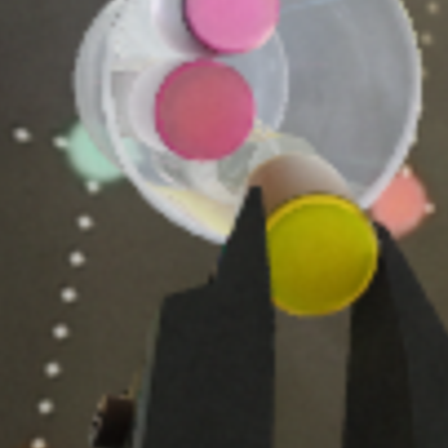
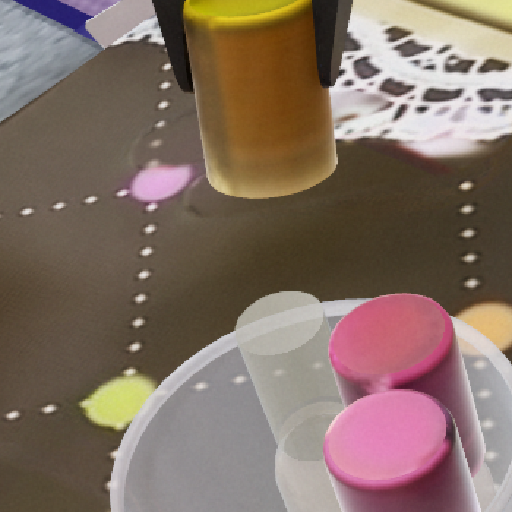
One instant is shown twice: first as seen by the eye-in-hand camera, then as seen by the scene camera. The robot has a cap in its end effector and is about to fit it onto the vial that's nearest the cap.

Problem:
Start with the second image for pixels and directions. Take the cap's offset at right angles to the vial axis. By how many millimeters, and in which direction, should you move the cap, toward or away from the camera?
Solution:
3 mm toward the camera
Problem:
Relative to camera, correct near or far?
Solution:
Near
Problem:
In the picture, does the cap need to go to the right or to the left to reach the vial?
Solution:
It needs to go to the left.
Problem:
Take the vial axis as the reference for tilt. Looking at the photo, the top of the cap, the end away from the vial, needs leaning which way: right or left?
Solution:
left
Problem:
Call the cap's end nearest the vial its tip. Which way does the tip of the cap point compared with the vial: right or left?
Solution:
Left
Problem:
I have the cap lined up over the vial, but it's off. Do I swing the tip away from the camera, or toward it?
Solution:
Away from the camera.
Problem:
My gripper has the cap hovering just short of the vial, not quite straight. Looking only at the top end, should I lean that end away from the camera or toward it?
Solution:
Toward the camera.
